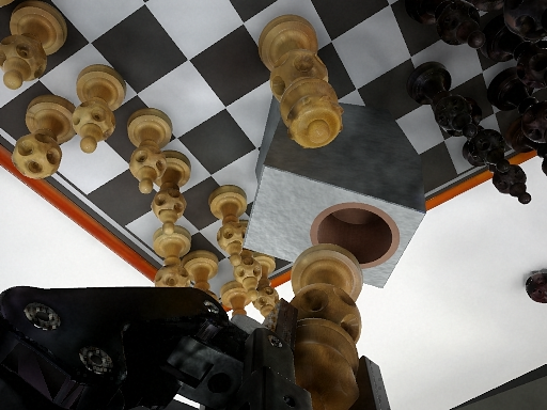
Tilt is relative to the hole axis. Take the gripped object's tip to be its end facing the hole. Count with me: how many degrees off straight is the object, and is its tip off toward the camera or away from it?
25.4 degrees, away from the camera.
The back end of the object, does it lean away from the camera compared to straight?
No
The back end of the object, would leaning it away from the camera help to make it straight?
Yes
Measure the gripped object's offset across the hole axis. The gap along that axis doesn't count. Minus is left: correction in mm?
12 mm
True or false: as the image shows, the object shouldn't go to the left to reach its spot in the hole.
True
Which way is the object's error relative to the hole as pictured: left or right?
Left
